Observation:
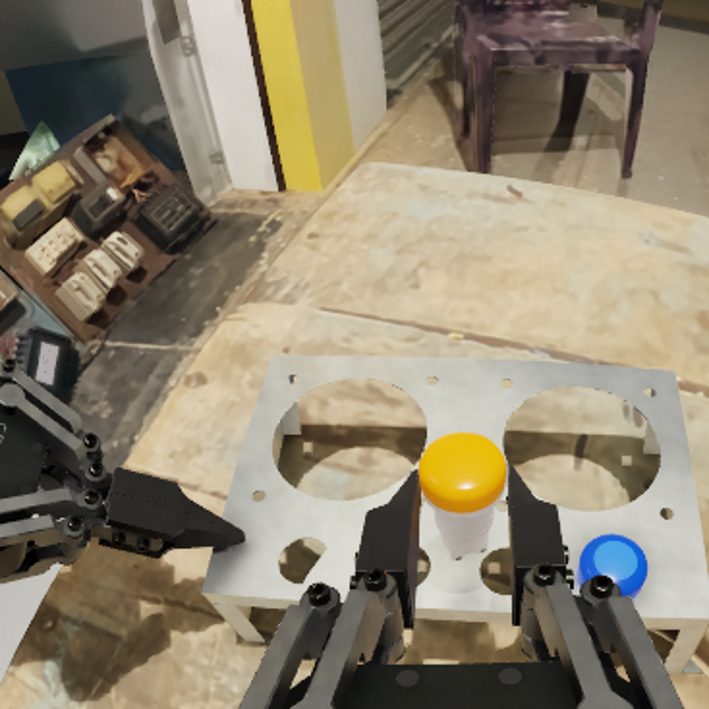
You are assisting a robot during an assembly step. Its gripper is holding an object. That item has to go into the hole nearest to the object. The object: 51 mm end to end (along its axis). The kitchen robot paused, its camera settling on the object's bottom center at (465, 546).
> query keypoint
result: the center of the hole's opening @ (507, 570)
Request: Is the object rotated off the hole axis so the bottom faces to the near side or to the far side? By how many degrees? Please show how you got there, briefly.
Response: If it were straight, the object would be seen about 30° from end-on
It's seen about 32° from end-on
Its upper end leans 32 - 30 = 2° to the far side, so its bottom points to the near side
So: 2° to the near side

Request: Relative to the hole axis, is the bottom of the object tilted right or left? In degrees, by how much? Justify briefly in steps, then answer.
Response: Bottom at (465, 546)
50 mm back along its center line: (461, 459)
If it were straight, that would be at (463, 463)
The difference has a component of 2.2 px left
At about 3.3 px/mm, that's 2.2 / 3.3 = 0.7 mm
Its upper end leans asin(0.7 / 50) = 1° that way, so its bottom points right
So: 1° right

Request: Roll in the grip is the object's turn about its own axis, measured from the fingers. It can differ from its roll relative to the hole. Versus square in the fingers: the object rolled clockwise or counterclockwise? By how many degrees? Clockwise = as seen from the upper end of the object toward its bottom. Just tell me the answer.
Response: 20° counterclockwise

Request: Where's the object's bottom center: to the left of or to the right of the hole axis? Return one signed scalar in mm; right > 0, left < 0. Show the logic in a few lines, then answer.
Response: Bottom at (465, 546), hole at (507, 570)
Gap along the axis ≈ 19.7 mm
Pushed straight in, it lands at (465, 571)
Its miss has a component of 41.3 px left
Scale that way ≈ 2.56 px/mm
Offset = 41.3 / 2.56 = 16.1 mm
So: -16.1

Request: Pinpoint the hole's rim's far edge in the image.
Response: (507, 546)

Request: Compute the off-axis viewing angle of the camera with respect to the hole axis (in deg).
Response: 28
